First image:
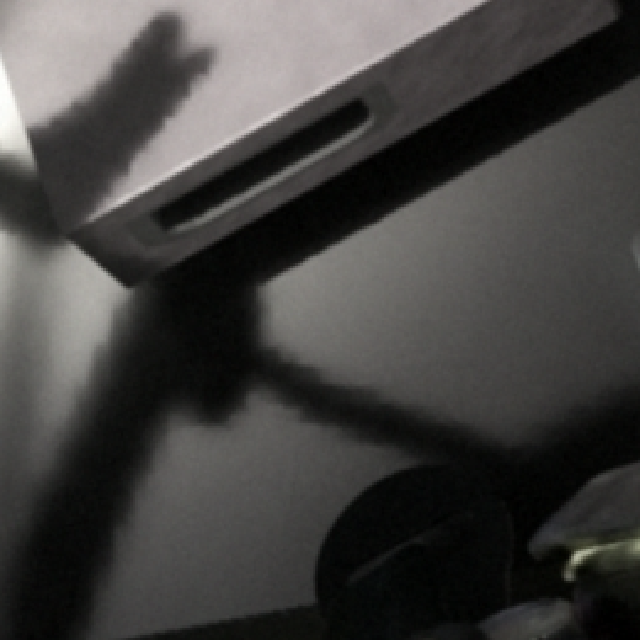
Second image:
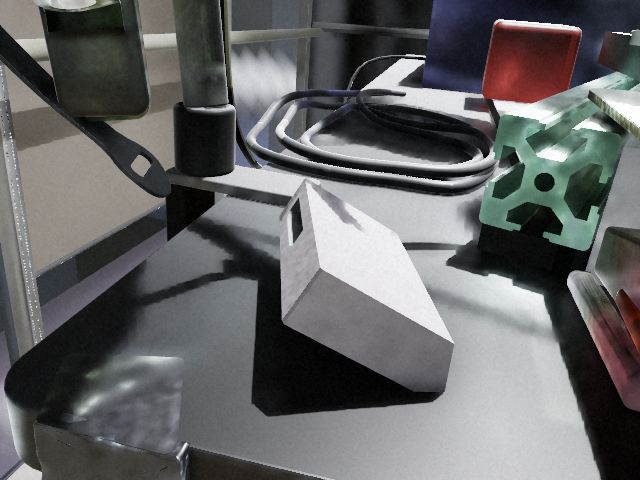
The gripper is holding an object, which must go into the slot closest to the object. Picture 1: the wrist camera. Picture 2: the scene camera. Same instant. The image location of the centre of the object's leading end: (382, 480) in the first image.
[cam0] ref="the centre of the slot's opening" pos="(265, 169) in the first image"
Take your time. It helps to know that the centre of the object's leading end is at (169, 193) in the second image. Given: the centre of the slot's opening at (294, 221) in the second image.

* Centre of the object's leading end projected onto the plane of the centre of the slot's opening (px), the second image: (271, 250)
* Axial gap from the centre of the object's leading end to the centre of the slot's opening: 33 mm
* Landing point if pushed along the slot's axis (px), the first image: (277, 233)
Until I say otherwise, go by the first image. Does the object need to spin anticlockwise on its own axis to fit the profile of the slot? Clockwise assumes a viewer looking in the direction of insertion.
Yes
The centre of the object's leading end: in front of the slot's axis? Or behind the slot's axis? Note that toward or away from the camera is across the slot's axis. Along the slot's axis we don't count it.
Behind
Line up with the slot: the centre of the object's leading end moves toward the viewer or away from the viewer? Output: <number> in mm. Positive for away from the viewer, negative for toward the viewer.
-13
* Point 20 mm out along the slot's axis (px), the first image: (329, 317)
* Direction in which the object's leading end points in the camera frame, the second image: [0.65, 0.66, 0.37]
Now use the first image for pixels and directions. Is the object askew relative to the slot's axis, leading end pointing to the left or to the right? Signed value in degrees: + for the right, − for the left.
1
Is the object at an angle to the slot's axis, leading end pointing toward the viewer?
No
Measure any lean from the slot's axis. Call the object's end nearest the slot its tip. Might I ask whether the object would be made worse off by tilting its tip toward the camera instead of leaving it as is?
No
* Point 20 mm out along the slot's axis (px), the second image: (232, 185)
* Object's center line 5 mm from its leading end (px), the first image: (397, 516)
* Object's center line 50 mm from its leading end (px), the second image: (16, 52)
